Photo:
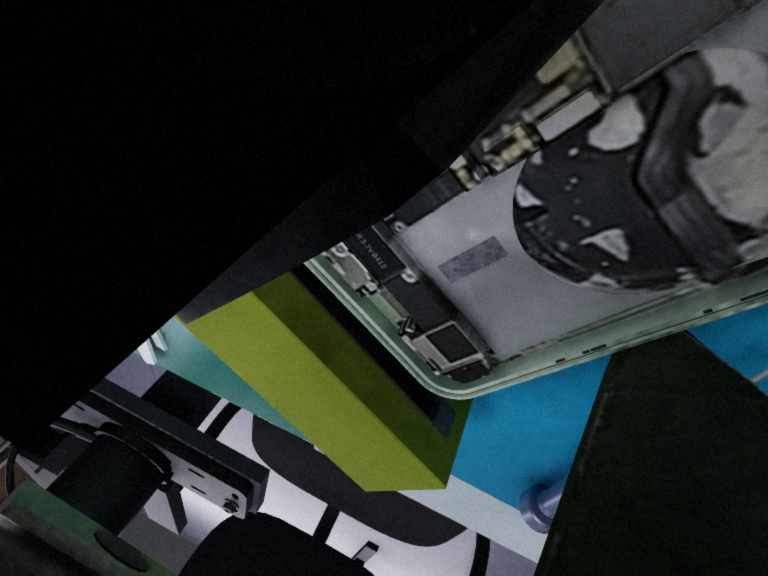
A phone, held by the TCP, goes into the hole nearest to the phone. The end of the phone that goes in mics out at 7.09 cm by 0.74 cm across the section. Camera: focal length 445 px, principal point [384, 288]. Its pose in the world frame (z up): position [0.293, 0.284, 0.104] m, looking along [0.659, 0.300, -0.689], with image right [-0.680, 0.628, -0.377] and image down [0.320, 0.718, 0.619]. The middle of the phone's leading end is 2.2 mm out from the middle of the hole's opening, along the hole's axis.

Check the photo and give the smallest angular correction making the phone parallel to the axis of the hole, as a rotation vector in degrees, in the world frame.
[0, 7, -1]
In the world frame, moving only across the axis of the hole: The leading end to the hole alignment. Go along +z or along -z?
+z
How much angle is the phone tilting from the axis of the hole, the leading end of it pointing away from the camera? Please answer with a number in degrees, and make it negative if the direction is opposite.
-6
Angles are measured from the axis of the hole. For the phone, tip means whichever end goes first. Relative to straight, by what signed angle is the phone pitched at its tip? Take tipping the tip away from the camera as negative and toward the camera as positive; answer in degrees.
+6°
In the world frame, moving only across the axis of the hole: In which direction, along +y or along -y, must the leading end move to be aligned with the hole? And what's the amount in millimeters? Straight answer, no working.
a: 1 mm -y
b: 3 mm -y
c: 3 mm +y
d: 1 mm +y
d
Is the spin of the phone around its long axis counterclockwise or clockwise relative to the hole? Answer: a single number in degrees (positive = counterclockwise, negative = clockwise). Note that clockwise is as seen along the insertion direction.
1
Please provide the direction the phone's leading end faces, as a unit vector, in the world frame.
[0.99, 0.01, 0.13]
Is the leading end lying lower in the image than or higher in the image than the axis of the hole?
higher
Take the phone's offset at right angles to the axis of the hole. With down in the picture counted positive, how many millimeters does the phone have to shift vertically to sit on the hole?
2 mm
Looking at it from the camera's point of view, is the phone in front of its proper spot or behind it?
behind
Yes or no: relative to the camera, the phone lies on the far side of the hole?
Yes
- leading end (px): [367, 317]
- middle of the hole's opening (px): [361, 327]
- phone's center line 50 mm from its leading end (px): [530, 231]
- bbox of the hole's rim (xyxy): [259, 220, 442, 422]
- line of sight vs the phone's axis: 51°
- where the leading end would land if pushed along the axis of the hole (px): [361, 320]
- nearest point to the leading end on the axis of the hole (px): [366, 325]
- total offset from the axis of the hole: 2 mm
